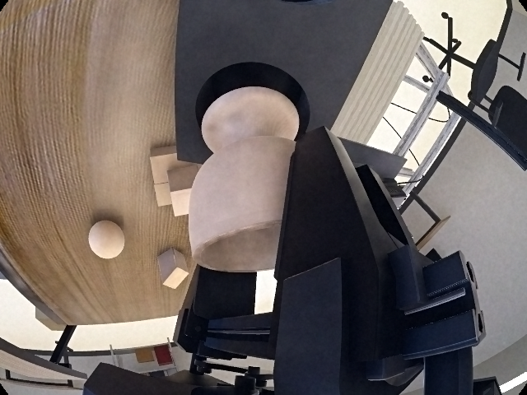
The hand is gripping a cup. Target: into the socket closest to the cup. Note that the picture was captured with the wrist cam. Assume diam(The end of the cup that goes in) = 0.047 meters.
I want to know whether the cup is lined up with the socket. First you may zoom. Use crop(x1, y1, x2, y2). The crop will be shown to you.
crop(60, 0, 350, 290)
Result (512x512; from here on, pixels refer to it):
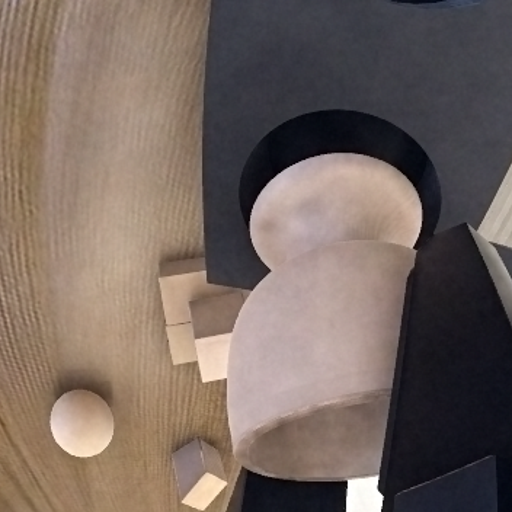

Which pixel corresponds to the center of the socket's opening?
(338, 206)

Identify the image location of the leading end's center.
(336, 223)

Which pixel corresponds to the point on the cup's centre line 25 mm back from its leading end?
(348, 300)

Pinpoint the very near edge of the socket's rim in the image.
(354, 110)

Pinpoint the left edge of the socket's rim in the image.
(238, 195)

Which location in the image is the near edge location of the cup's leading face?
(350, 150)

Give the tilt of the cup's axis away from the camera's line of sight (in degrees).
41

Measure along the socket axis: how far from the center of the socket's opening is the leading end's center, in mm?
4.5 mm

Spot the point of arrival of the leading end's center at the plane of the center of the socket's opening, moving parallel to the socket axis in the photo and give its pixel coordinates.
(337, 214)

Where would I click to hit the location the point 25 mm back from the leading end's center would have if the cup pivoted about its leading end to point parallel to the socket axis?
(326, 291)

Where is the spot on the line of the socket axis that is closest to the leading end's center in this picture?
(337, 215)

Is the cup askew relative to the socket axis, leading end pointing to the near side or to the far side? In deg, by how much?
5° to the near side

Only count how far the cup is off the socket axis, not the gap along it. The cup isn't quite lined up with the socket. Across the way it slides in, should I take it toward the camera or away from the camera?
toward

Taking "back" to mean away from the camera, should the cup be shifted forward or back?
forward

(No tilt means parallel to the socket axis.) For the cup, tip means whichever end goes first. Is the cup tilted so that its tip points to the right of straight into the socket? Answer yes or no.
no

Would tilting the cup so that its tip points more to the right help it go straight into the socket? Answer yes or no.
yes
